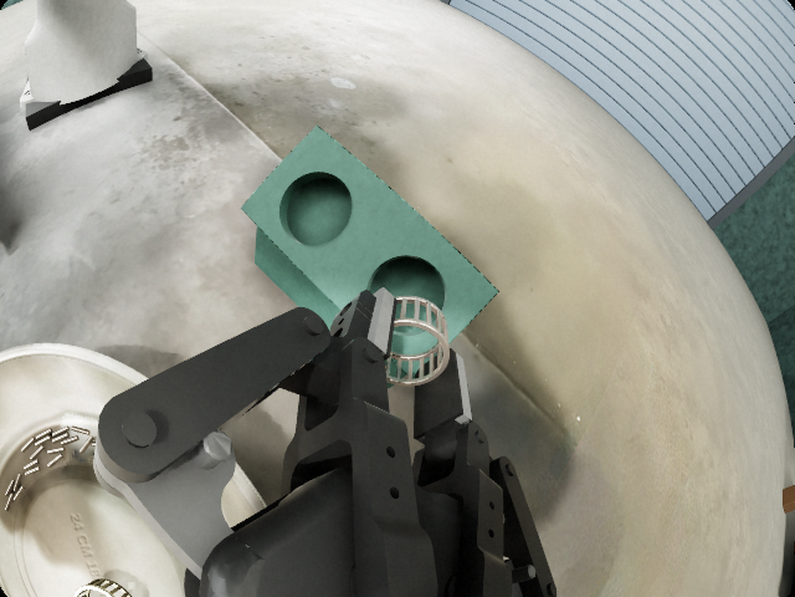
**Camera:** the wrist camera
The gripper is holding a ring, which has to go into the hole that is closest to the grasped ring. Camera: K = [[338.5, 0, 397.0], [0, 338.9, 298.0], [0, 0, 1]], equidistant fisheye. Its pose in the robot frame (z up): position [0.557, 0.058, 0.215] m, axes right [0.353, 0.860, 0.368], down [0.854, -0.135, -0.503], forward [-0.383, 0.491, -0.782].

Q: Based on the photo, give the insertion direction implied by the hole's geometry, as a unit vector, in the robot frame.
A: [-0.40, 0.54, -0.74]
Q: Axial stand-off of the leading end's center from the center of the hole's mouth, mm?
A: Unclear from nearly end-on: about 14 to 31 mm. A side view would settle it.
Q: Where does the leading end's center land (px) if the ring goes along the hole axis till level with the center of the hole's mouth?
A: [409, 324]
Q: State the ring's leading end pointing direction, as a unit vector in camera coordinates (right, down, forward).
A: [0.07, -0.51, 0.85]
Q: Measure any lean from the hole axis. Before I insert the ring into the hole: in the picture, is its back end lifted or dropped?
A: Dropped
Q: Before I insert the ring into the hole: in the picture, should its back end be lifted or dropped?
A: Lifted
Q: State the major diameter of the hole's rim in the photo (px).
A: 81
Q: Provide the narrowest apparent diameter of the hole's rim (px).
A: 80
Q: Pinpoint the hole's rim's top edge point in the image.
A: [406, 255]
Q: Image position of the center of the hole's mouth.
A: [406, 295]
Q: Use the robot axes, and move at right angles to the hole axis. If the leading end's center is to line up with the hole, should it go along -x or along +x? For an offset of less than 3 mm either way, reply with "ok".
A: -x
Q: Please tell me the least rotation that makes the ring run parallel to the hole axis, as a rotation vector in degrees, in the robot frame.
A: [-12, -24, -11]
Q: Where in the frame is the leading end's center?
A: [408, 328]
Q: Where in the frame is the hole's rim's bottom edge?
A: [406, 336]
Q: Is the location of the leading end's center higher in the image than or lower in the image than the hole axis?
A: lower
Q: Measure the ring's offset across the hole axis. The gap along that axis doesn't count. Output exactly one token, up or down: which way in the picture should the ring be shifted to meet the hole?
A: up
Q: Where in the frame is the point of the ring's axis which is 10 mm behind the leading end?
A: [407, 343]
